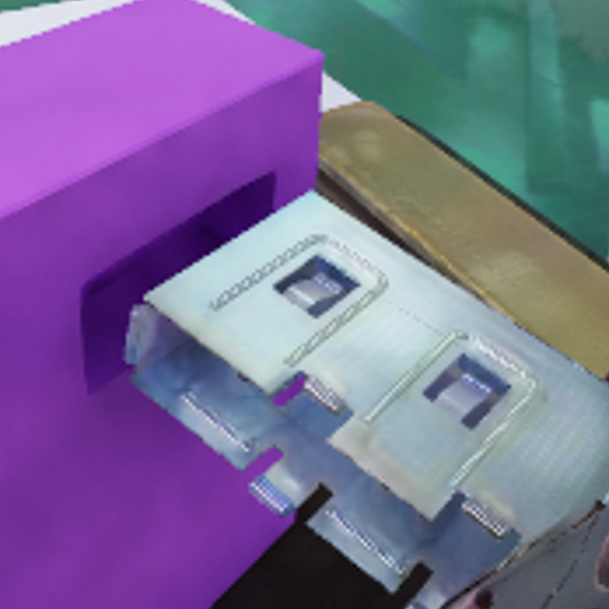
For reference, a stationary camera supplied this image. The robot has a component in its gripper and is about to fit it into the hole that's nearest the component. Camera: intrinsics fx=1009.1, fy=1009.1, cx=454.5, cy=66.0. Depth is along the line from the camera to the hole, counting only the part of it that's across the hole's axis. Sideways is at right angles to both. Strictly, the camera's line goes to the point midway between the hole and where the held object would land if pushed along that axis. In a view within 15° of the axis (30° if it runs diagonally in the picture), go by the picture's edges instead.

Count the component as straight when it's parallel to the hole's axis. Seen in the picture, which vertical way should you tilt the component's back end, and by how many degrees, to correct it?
Up, 6.8°

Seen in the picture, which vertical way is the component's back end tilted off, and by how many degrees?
Down, 6.8°

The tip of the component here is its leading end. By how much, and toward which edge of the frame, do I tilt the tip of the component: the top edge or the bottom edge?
6.8° toward the bottom edge

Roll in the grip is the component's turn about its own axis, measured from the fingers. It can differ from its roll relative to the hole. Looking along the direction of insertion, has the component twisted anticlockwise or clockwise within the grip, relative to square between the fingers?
clockwise

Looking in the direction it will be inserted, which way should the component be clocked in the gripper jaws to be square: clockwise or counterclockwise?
Counterclockwise

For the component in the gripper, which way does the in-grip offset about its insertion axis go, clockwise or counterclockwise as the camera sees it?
clockwise

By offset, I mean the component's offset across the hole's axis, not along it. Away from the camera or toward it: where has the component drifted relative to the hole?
Toward it

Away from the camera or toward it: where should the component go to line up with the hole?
Away from it

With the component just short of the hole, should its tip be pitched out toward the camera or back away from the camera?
Back away from the camera

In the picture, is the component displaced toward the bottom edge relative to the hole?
No

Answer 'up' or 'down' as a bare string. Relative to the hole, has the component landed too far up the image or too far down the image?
up

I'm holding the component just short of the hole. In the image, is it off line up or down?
up
